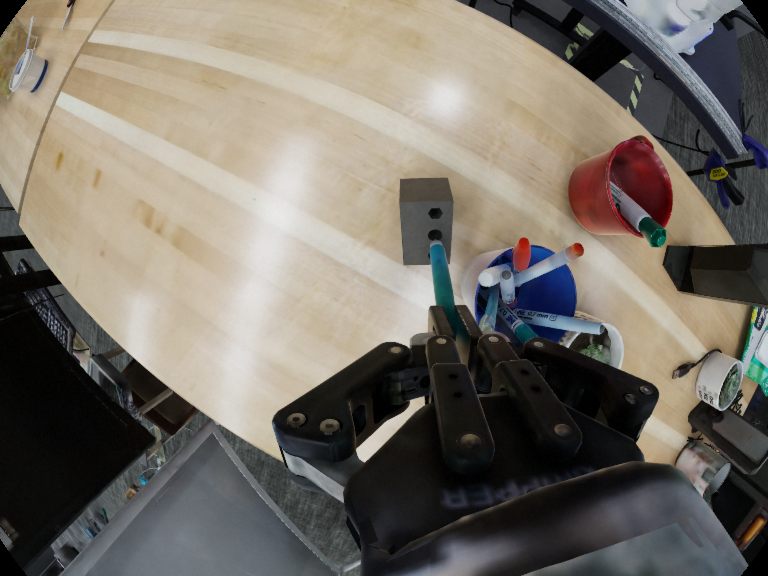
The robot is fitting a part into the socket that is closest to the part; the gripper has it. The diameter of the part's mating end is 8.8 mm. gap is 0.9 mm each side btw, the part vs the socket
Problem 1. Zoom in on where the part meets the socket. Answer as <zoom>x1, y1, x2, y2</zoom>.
<zoom>380, 220, 480, 320</zoom>
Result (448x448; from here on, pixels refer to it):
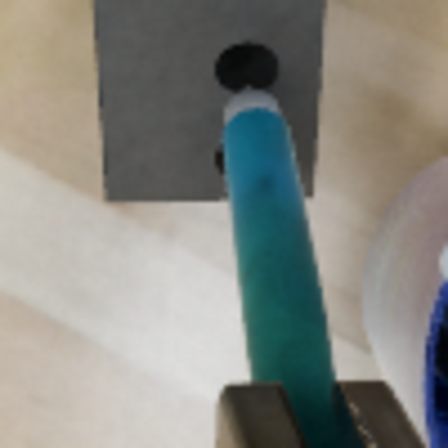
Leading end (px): (248, 88)
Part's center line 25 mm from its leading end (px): (262, 173)
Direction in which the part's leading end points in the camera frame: [0.05, -0.63, 0.78]
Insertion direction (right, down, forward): [0.06, -0.72, 0.69]
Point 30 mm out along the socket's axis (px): (260, 191)
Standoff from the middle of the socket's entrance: 1.0 mm
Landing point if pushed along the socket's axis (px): (247, 84)

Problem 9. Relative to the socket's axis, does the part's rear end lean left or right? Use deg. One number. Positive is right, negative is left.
2

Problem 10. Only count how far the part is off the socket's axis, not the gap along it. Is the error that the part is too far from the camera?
Yes

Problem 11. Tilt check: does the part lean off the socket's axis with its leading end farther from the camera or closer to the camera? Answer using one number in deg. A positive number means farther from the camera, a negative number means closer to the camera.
7

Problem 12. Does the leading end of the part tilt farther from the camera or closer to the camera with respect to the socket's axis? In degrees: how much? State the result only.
7° farther
